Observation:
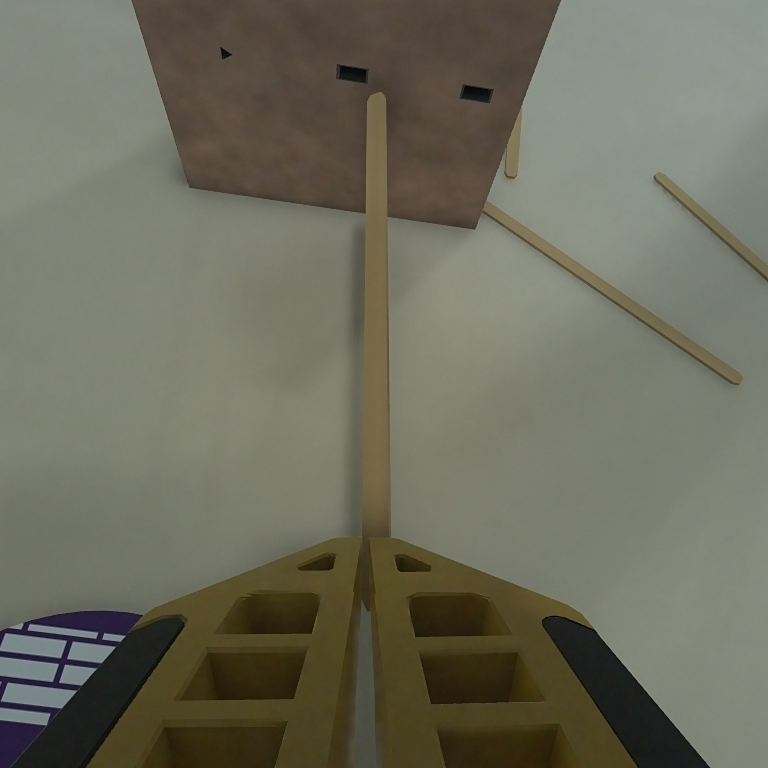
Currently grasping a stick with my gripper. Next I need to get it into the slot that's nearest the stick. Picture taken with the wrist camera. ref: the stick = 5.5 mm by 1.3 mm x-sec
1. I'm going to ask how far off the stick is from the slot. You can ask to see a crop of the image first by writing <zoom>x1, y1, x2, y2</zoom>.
<zoom>310, 40, 460, 190</zoom>
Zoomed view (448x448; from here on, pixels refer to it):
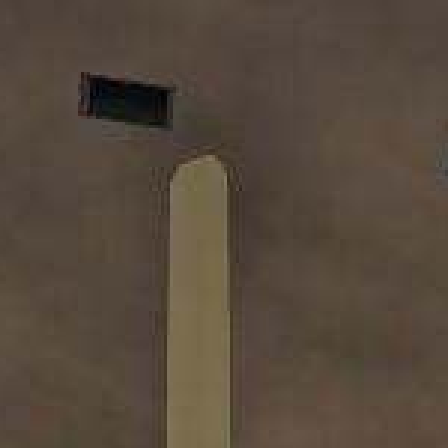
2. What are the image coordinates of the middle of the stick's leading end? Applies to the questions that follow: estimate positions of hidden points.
[198, 165]
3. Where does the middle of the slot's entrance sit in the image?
[126, 101]
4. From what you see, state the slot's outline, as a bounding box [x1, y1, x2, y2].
[85, 75, 168, 127]
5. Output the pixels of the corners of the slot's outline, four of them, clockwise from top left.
[86, 75], [168, 88], [165, 127], [85, 114]
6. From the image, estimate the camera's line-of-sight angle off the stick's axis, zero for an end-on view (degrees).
36°
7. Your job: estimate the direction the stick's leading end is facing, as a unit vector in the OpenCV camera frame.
[-0.01, -0.91, 0.42]
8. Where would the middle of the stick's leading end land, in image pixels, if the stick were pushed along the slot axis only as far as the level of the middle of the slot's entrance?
[207, 110]
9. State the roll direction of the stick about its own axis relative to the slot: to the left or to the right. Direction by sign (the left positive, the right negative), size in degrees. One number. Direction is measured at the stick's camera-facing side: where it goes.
27
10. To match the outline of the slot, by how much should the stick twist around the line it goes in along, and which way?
Clockwise, 27°.
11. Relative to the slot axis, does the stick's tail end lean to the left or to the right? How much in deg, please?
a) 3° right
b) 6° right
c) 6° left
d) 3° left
b
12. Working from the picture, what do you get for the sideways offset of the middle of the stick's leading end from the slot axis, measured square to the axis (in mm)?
8 mm
